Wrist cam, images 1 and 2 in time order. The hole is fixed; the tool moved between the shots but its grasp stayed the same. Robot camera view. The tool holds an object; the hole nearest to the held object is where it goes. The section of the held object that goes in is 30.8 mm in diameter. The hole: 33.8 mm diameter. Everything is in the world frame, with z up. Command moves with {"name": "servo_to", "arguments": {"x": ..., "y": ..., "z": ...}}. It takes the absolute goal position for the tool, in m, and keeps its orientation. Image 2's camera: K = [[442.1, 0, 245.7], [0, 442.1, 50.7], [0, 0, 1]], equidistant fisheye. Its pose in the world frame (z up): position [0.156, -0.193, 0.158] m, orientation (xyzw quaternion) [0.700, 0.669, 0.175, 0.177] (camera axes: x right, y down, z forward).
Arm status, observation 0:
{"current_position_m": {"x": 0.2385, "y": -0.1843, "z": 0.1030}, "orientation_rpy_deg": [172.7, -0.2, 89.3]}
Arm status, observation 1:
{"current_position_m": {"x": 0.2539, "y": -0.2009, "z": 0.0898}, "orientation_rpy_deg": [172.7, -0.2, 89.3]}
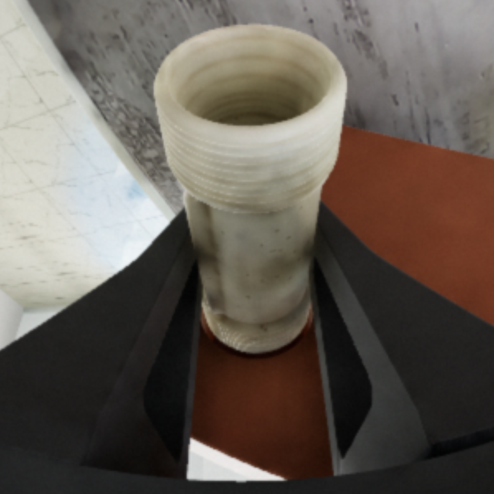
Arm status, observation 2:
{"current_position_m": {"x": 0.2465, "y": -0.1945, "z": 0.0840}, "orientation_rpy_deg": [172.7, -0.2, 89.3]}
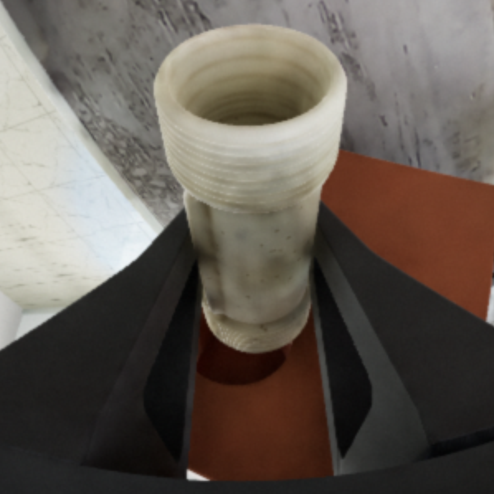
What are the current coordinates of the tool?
{"x": 0.2465, "y": -0.1945, "z": 0.0840}
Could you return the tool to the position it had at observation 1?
{"name": "servo_to", "arguments": {"x": 0.2539, "y": -0.2009, "z": 0.0898}}
